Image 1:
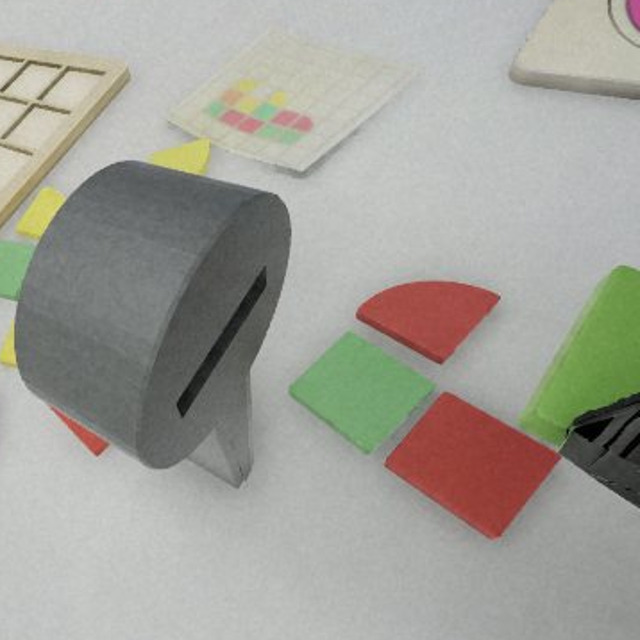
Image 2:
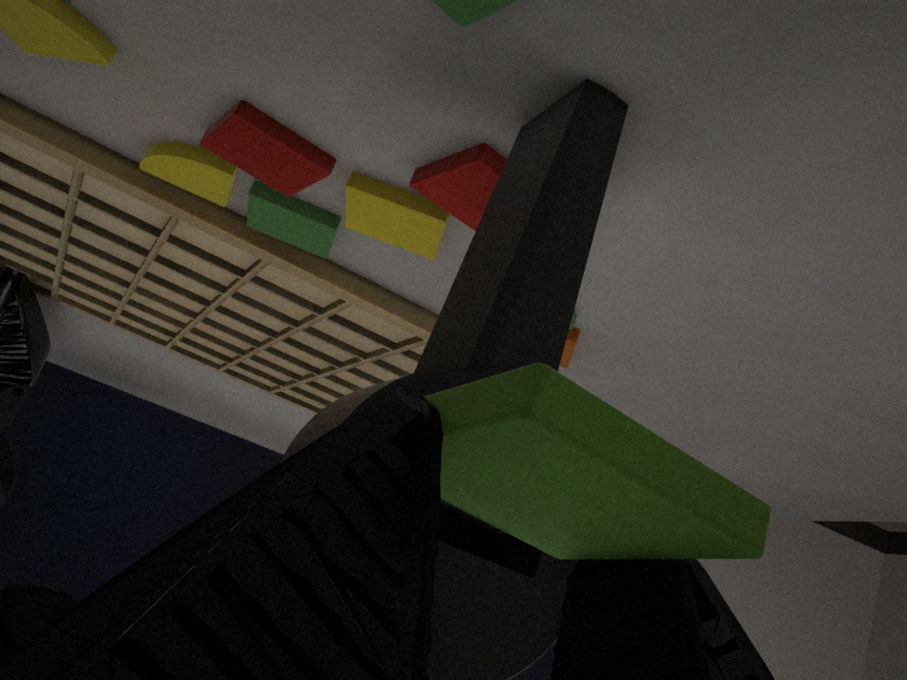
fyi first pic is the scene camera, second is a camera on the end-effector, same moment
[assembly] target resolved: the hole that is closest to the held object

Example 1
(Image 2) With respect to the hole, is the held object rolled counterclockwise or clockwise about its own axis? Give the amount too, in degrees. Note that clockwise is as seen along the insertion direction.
clockwise, 3°
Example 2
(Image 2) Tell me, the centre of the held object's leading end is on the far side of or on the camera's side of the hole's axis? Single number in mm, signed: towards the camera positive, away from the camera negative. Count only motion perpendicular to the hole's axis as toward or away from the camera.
+17
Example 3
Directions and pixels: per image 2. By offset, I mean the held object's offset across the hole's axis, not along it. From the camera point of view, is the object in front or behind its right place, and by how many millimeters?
In front, 17 mm
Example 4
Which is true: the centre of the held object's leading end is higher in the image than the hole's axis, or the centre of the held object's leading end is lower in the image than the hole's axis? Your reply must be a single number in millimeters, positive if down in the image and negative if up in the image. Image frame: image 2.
-4
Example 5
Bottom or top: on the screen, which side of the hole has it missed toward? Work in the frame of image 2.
top
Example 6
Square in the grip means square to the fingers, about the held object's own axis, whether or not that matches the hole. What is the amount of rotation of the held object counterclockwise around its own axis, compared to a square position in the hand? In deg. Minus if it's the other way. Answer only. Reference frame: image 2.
0
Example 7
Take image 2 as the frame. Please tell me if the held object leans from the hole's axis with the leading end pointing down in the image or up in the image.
down
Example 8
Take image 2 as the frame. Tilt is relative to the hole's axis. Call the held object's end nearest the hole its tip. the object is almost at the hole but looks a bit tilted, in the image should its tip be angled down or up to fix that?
its tip should be angled up.
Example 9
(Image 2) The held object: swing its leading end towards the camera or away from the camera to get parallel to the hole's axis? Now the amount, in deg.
away, 7°
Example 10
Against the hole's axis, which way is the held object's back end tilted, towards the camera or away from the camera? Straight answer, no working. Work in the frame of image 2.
away
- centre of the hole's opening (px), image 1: [224, 340]
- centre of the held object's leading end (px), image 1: [567, 341]
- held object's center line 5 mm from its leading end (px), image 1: [618, 363]
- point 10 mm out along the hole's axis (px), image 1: [289, 368]
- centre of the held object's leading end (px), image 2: [468, 489]
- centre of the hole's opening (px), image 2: [462, 526]
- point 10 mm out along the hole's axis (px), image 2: [495, 529]
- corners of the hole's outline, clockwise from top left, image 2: [386, 470], [546, 538], [533, 578], [371, 513]
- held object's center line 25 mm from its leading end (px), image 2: [658, 466]
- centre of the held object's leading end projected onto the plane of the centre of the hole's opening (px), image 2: [350, 487]
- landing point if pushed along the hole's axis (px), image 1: [277, 253]
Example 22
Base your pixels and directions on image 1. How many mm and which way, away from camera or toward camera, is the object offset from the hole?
8 mm away from the camera.
